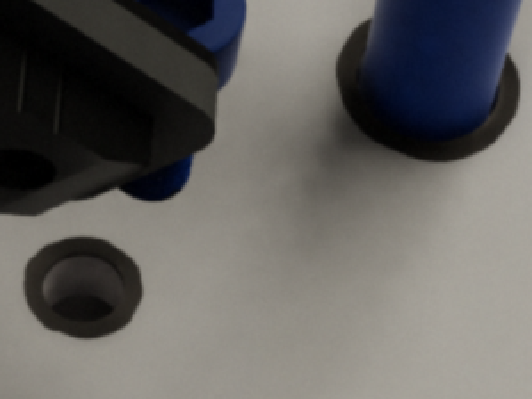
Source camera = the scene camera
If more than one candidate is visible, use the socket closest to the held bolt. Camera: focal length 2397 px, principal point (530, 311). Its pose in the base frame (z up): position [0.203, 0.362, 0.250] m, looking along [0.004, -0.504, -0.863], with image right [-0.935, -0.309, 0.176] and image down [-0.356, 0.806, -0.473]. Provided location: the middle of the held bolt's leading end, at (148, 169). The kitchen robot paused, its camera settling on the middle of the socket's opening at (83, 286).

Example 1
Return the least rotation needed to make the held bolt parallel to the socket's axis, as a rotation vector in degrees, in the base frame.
[-2, 2, 0]
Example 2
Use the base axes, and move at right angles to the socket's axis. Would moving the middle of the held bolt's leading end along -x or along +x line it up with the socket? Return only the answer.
+x
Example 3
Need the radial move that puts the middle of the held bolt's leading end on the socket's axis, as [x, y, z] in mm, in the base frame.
[6.6, -0.4, 0.0]
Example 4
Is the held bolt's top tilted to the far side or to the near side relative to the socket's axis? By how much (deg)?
1 degree to the far side
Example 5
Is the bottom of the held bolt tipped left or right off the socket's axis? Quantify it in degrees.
3 degrees left
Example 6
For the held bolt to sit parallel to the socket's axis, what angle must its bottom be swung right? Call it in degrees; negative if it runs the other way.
3
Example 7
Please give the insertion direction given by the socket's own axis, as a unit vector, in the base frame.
[0.00, 0.00, -1.00]
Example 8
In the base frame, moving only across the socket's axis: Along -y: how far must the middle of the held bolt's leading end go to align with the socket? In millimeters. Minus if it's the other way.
0.4
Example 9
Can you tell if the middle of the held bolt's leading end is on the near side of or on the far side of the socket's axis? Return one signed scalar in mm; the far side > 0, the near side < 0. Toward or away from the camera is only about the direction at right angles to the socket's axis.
-2.7
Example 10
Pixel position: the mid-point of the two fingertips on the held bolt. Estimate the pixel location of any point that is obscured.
(96, 22)
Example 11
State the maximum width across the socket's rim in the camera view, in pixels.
82
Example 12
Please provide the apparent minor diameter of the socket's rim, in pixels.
70
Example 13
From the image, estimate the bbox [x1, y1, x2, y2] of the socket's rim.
[42, 251, 124, 321]
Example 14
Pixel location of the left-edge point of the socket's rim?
(42, 284)
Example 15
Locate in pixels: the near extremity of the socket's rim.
(81, 322)
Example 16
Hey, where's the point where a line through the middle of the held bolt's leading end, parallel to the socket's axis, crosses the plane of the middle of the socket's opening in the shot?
(138, 310)
